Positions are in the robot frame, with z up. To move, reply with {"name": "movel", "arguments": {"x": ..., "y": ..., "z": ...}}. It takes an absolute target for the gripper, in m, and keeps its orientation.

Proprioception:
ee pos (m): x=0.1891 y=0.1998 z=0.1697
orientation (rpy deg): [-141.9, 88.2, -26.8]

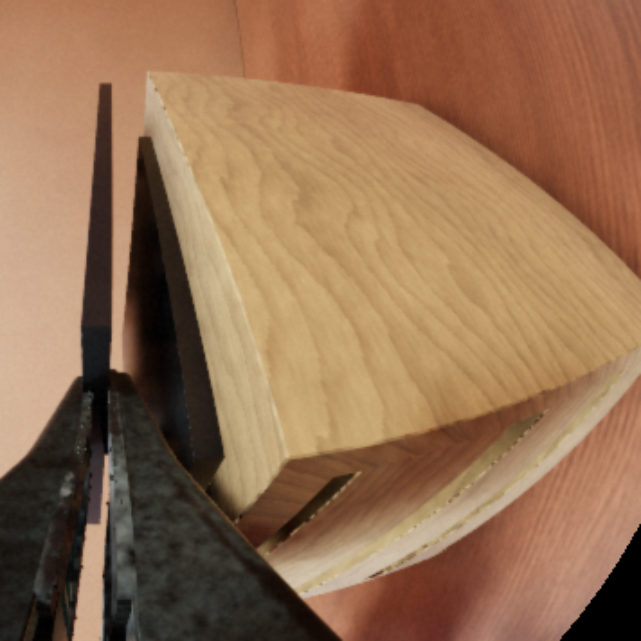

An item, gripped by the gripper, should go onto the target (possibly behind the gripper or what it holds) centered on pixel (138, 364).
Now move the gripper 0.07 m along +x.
{"name": "movel", "arguments": {"x": 0.2591, "y": 0.1998, "z": 0.1697}}
